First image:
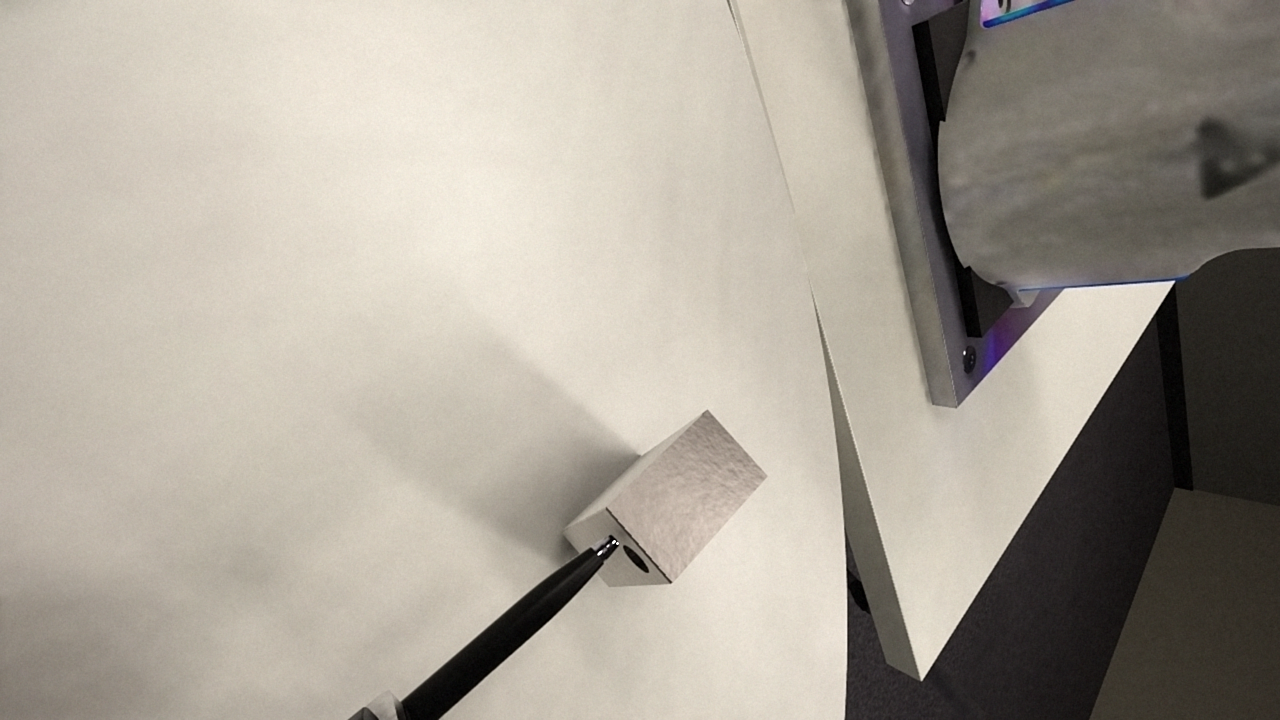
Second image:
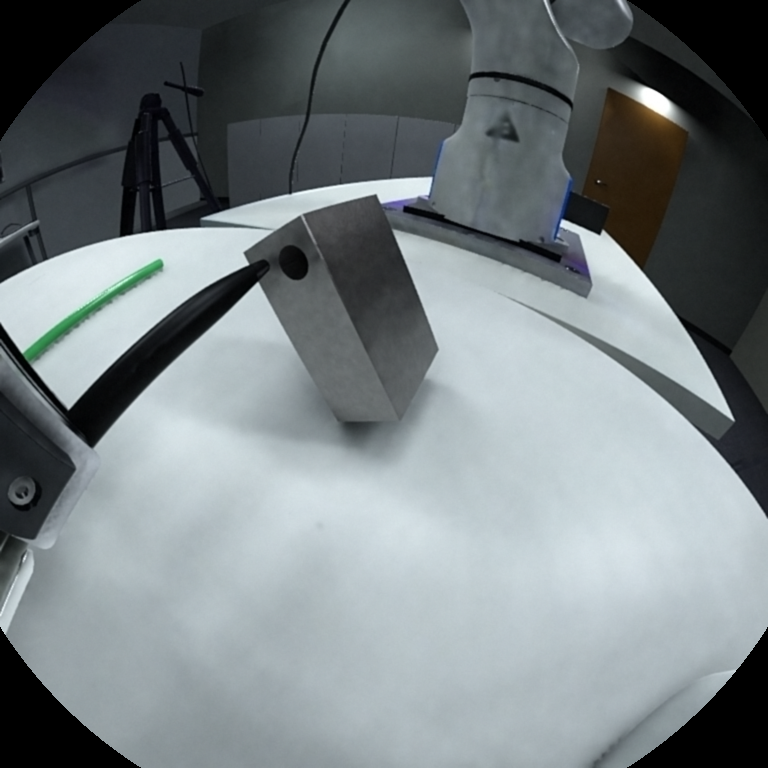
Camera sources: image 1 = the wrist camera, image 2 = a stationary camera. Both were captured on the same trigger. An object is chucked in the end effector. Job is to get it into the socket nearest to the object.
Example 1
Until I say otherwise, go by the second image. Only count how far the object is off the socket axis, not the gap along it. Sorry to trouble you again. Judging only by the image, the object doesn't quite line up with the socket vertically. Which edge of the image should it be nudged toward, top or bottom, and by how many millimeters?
Bottom, 3 mm
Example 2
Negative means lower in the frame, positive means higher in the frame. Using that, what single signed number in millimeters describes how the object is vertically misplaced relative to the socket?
+3 mm
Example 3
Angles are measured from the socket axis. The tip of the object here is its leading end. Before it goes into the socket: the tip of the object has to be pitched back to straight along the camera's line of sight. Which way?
Away from the lens
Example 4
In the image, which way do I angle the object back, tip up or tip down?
Tip down
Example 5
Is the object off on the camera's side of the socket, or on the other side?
the other side
